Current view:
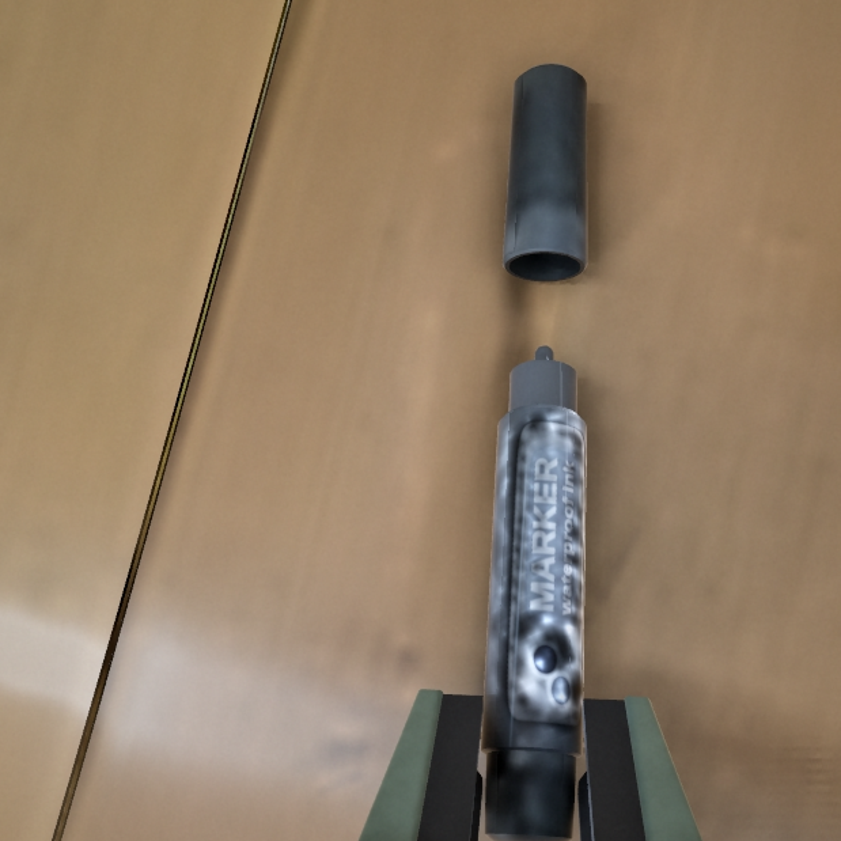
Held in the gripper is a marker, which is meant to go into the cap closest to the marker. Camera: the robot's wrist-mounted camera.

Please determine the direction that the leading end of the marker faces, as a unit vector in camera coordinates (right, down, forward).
[0.05, -0.95, 0.31]

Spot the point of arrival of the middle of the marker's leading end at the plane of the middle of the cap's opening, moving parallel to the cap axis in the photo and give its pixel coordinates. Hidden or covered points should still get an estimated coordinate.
[547, 262]

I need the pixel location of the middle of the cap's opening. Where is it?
[544, 267]

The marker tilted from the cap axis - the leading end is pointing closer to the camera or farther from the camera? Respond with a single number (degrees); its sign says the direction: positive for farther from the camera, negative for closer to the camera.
+14

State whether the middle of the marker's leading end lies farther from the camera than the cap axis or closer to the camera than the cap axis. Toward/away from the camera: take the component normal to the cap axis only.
Closer

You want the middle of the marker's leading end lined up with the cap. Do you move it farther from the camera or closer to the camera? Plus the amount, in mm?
Farther, 3.0 mm

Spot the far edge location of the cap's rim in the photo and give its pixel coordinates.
[544, 280]

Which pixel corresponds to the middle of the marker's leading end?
[544, 346]

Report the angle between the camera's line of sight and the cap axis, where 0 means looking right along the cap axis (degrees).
69°

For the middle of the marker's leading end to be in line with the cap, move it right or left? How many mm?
Left, 0.5 mm

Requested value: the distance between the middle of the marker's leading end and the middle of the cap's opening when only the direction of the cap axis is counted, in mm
19.2 mm
